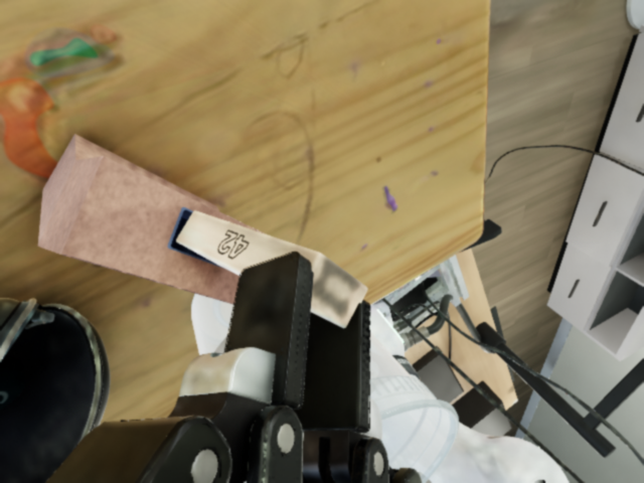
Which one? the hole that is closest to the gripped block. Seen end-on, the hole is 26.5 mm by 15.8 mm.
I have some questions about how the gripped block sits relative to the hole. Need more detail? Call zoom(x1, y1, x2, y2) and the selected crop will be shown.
zoom(60, 120, 380, 440)
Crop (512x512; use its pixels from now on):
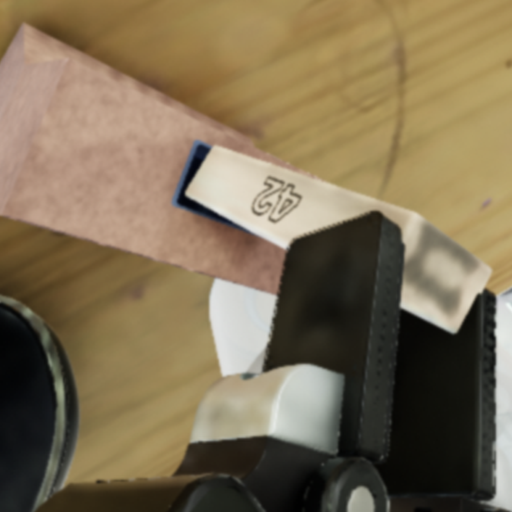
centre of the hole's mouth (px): (232, 191)
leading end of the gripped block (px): (237, 192)
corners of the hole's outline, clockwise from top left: (198, 142), (281, 180), (262, 235), (175, 203)
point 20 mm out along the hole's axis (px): (277, 198)
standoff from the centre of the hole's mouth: 2 mm
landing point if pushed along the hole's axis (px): (232, 191)

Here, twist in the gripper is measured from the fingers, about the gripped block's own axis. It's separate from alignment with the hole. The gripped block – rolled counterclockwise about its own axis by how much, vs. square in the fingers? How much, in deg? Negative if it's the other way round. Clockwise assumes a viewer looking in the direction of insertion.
1

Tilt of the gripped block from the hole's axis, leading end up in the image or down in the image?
up

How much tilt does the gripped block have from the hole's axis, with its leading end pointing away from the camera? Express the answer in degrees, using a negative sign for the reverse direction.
3

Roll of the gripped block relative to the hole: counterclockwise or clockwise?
clockwise

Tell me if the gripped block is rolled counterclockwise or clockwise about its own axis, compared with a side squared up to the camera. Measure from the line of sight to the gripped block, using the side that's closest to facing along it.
clockwise
